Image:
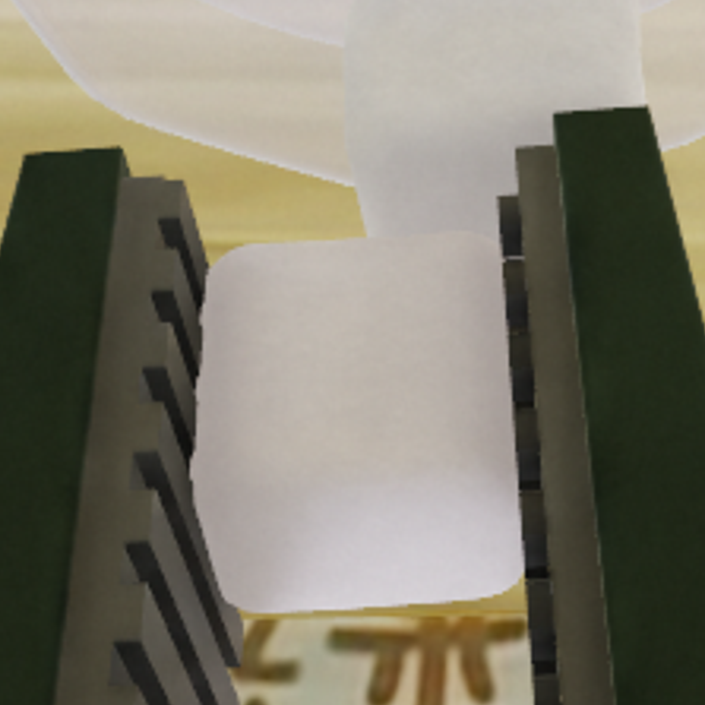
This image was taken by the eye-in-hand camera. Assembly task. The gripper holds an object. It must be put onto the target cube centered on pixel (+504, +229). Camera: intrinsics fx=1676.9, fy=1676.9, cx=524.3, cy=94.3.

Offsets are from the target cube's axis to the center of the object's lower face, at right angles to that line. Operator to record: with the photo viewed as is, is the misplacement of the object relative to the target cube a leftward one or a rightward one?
Leftward
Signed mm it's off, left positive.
8 mm
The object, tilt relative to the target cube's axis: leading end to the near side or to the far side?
far side
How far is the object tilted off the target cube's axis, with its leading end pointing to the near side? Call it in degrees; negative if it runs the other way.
-3
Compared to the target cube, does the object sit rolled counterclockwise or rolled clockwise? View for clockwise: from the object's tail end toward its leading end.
clockwise
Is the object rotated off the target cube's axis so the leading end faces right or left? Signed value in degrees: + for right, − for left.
-1
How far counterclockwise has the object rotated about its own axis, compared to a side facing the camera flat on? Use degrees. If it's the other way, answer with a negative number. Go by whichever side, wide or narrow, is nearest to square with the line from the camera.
4
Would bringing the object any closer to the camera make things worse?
No
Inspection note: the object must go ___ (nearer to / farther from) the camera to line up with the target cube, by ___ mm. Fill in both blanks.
Nearer to, 2 mm
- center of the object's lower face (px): (365, 287)
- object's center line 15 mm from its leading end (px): (366, 543)
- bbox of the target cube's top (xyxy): [350, 136, 641, 309]
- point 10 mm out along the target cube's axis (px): (513, 392)
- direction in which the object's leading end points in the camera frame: [-0.07, -0.75, 0.66]
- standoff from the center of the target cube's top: 2 mm
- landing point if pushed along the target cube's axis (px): (365, 249)
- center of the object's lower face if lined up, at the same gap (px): (506, 267)
